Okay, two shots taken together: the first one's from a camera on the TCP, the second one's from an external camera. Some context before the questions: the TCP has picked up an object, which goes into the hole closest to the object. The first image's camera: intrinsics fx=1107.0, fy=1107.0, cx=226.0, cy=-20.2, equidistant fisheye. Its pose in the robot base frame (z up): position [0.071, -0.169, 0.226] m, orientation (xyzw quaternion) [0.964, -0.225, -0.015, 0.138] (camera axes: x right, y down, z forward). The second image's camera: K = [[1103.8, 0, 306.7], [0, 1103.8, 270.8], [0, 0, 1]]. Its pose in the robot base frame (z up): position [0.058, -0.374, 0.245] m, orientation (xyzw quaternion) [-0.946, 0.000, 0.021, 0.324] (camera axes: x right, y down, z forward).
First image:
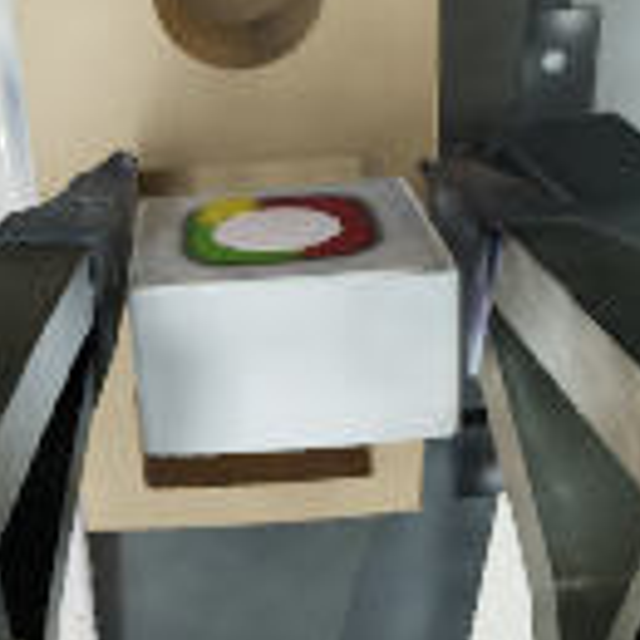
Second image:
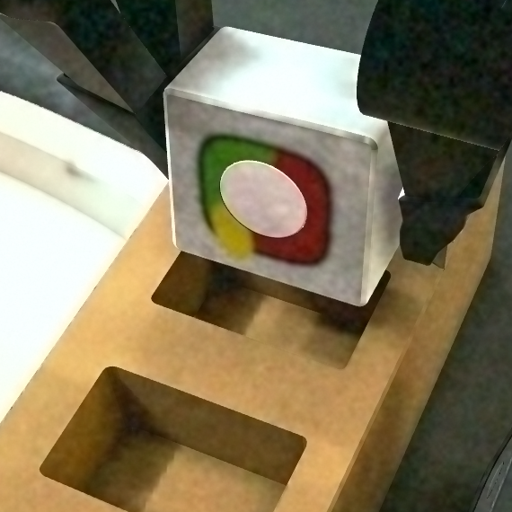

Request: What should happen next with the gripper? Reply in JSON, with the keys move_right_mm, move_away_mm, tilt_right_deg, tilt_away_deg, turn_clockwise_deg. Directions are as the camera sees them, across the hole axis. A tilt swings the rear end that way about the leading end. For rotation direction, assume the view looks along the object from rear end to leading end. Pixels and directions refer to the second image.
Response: {"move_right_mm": -4.3, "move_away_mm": -0.8, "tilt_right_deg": -4, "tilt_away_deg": -8, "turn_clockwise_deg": 1}
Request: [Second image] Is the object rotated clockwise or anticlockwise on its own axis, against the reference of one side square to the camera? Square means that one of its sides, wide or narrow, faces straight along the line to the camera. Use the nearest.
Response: Clockwise
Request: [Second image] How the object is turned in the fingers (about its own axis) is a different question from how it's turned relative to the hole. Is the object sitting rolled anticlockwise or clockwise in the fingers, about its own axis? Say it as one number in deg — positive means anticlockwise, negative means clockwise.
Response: 4
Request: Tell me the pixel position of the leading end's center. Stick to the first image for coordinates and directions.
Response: (276, 255)
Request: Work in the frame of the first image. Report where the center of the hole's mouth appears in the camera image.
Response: (249, 235)
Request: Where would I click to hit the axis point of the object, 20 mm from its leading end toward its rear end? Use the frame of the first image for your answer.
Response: (285, 312)
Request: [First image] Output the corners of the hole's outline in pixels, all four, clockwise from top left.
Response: (110, 171), (381, 155), (379, 292), (124, 308)
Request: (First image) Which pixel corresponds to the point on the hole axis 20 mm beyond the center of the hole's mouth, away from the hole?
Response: (257, 305)
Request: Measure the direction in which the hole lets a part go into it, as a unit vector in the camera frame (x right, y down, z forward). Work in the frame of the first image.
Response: [-0.03, -0.27, 0.96]
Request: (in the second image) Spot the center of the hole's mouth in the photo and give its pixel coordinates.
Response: (271, 286)
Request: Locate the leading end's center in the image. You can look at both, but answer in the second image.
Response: (289, 243)
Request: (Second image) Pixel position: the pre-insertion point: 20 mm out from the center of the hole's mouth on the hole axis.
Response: (263, 218)
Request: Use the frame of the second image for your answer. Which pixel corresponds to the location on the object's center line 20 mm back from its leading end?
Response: (290, 156)
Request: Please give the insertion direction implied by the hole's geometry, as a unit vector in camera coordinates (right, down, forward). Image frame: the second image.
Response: [0.04, 0.61, 0.79]
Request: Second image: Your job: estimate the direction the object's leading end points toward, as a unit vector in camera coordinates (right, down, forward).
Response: [-0.02, 0.72, 0.69]
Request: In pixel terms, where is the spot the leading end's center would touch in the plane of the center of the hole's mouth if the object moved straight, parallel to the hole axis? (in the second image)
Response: (293, 281)
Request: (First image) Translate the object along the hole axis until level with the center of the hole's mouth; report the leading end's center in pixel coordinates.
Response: (270, 218)
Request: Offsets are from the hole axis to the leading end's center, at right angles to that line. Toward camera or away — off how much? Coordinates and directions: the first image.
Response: 2.5 mm toward the camera.
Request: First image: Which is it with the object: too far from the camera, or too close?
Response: Too close to the camera, 2.5 mm.
